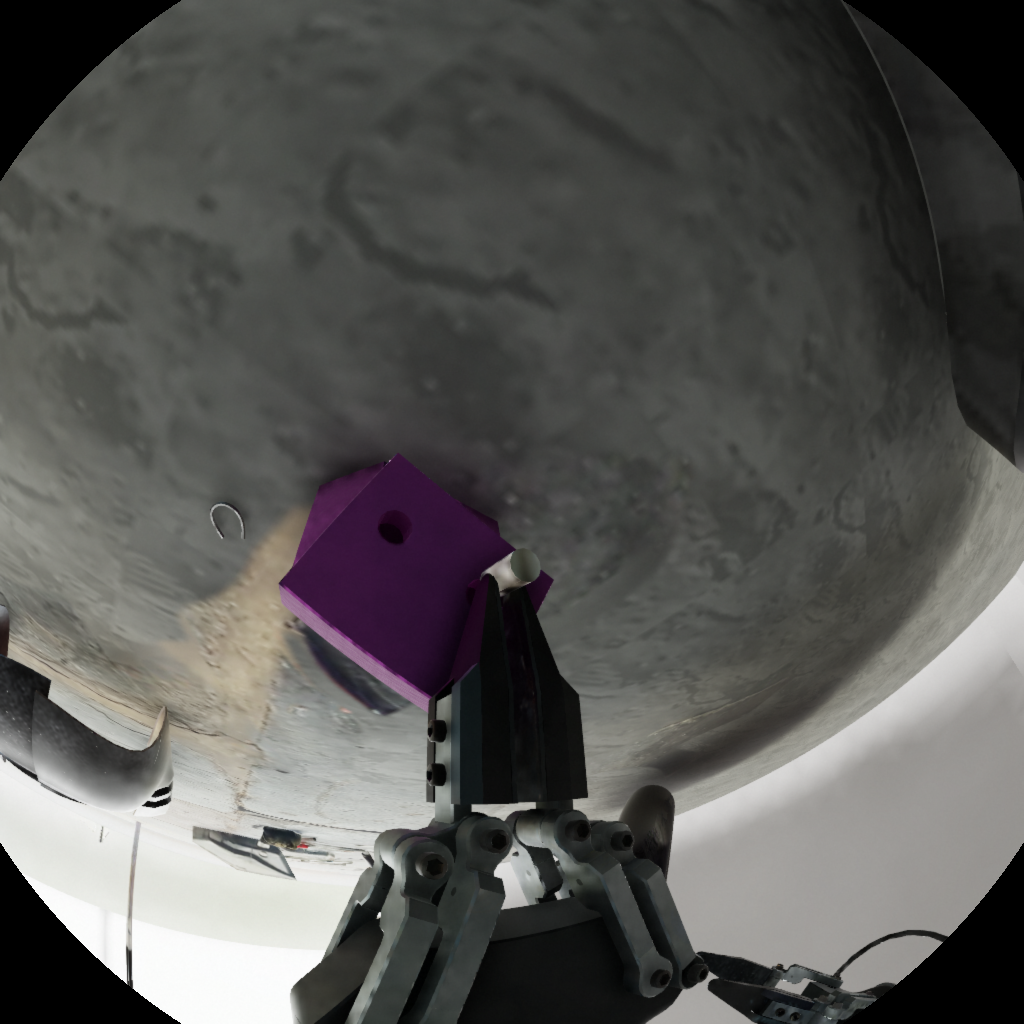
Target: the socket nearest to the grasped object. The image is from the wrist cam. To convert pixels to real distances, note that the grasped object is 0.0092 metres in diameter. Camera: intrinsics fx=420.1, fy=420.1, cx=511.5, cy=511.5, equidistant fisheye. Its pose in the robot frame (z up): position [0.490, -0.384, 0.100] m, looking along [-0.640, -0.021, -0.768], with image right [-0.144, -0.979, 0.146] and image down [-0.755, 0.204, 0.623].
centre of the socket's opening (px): (482, 595)
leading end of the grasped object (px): (494, 582)
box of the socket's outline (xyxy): [465, 578, 497, 612]
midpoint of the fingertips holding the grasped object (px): (500, 575)
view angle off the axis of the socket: 28°
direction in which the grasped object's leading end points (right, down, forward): [-0.49, 0.39, 0.78]
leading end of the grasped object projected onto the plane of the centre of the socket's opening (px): (487, 586)
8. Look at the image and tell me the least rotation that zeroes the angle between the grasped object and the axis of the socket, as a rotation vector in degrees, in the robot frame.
[-1, -1, 1]
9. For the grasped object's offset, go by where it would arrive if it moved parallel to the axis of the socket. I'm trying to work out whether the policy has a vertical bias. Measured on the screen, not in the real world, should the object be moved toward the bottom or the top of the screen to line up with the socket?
Bottom
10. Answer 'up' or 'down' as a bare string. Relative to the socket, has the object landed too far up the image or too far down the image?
up
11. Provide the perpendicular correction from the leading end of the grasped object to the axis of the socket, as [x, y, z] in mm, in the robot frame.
[-0.3, 2.1, 2.9]
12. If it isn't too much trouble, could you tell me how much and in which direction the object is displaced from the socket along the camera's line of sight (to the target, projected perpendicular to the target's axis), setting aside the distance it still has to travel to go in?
3.2 mm away from the camera
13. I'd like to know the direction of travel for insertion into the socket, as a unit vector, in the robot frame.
[-0.73, 0.52, -0.45]
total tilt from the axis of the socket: 1°
